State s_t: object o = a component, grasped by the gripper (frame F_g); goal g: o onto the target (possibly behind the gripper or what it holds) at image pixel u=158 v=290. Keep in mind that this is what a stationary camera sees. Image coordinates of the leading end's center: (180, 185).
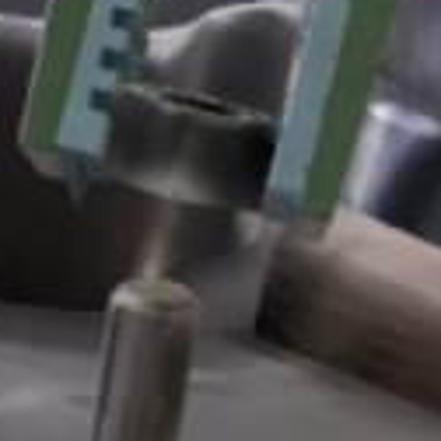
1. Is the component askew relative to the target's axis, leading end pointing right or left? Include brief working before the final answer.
Leading end at (180, 185)
10 mm back along its center line: (204, 88)
If it were straight, that would be at (196, 89)
The difference has a component of 7.8 px right
At about 10.14 px/mm, that's 7.8 / 10.14 = 0.8 mm
Its tail end leans asin(0.8 / 10) = 5° that way, so its leading end points left
So: Left
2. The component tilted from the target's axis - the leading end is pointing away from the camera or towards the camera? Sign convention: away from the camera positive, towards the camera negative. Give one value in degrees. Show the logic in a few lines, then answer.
Leading end at (180, 185)
10 mm back along its center line: (204, 88)
If it were straight, that would be at (196, 89)
The difference has a component of 3.2 px away from the camera
At about 2.39 px/mm, that's 3.2 / 2.39 = 1.3 mm
Its tail end leans asin(1.3 / 10) = 7° that way, so its leading end points towards the camera
So: -7
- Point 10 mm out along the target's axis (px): (173, 196)
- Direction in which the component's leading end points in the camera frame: [-0.24, 0.96, 0.14]
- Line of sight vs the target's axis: 70 degrees
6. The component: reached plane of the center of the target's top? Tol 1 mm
No
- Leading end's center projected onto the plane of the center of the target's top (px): (164, 289)
